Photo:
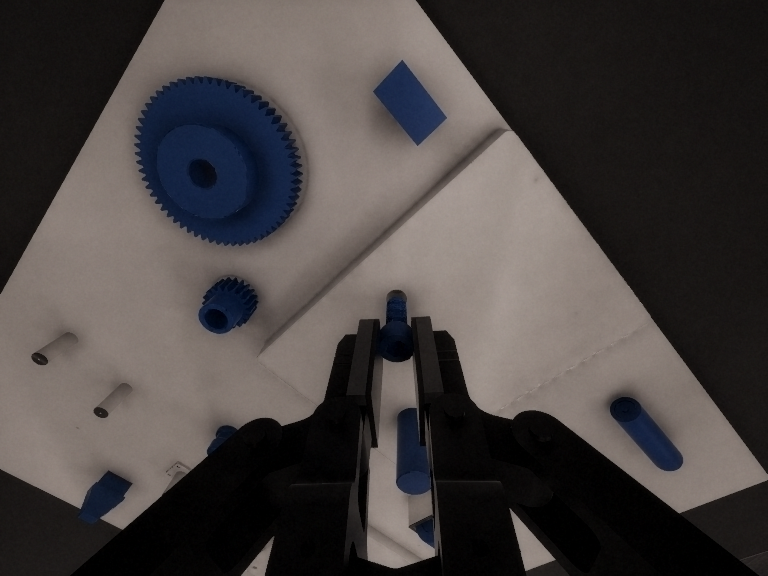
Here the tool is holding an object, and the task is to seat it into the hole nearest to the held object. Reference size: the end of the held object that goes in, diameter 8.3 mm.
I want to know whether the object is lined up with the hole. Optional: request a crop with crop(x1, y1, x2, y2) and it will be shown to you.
crop(350, 270, 450, 370)
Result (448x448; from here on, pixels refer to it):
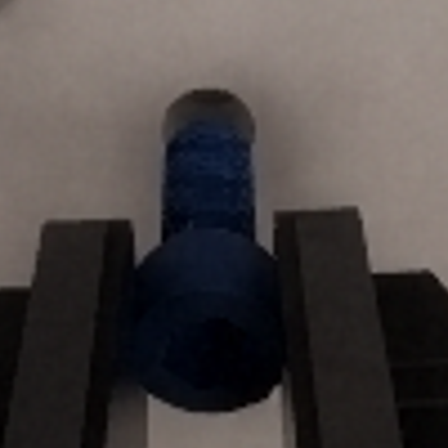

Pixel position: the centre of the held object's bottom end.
(208, 155)

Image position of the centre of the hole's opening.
(208, 130)

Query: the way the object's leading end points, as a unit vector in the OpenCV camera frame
[0.04, -0.51, 0.86]

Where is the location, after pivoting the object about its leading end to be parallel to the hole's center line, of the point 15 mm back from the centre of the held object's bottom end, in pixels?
(204, 241)

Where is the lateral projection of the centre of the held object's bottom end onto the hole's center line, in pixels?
(206, 162)

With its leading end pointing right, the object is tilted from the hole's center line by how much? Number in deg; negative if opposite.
-1

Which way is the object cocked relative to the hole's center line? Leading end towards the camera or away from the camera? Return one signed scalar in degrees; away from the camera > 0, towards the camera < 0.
-4

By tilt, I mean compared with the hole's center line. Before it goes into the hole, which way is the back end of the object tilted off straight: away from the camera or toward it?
The back end is tilted 4° away from the camera.
